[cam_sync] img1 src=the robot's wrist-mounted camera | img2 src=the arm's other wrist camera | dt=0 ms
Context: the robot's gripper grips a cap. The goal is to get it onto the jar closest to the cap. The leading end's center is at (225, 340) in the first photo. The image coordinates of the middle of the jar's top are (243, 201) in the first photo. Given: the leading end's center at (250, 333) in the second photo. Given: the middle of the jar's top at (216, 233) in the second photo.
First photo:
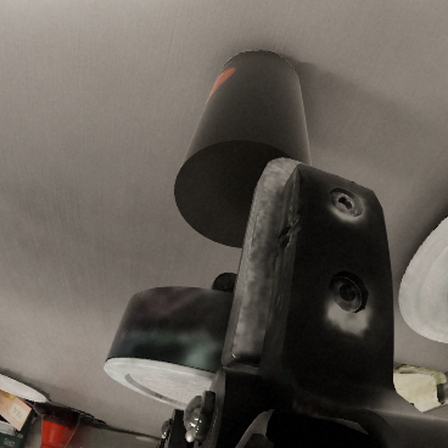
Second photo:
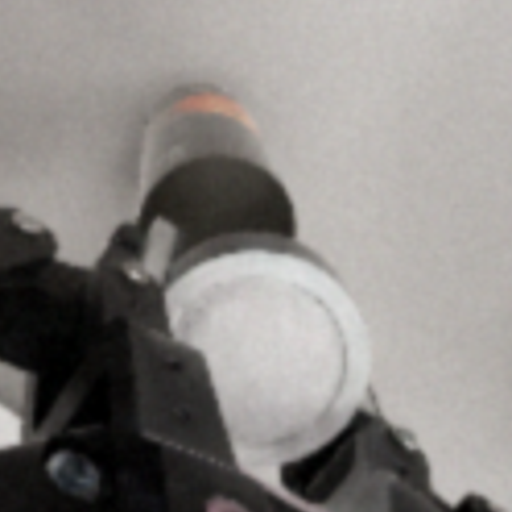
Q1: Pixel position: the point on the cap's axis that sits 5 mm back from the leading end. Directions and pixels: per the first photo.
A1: (219, 364)

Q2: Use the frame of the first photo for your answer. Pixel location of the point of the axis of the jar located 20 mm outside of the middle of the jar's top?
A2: (236, 254)

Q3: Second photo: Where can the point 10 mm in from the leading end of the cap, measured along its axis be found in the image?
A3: (253, 357)

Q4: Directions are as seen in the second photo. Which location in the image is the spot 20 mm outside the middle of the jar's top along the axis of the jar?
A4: (223, 268)

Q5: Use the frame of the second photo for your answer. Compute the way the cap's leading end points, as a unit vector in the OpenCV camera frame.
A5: [0.01, -0.22, 0.97]

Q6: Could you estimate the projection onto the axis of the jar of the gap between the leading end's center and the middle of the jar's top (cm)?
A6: 4.5 cm

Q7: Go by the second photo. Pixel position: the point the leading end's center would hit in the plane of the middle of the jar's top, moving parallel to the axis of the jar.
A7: (229, 238)

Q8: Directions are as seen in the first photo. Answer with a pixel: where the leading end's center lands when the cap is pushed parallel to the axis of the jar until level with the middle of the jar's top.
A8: (245, 192)

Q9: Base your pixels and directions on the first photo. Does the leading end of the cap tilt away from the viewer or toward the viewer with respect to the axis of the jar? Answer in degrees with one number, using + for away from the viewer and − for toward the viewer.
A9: -6

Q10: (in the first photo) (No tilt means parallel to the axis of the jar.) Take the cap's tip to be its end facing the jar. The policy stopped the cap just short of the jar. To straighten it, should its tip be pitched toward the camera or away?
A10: Its tip should be pitched away from the camera.

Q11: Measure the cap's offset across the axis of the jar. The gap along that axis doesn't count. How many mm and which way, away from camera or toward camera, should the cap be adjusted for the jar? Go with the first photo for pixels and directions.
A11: 3 mm away from the camera.

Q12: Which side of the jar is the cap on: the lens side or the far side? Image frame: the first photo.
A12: the lens side

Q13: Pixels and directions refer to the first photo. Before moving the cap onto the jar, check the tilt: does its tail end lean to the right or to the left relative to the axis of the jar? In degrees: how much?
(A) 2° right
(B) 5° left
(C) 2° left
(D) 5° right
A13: B

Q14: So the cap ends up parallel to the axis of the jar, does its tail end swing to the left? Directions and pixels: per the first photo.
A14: No
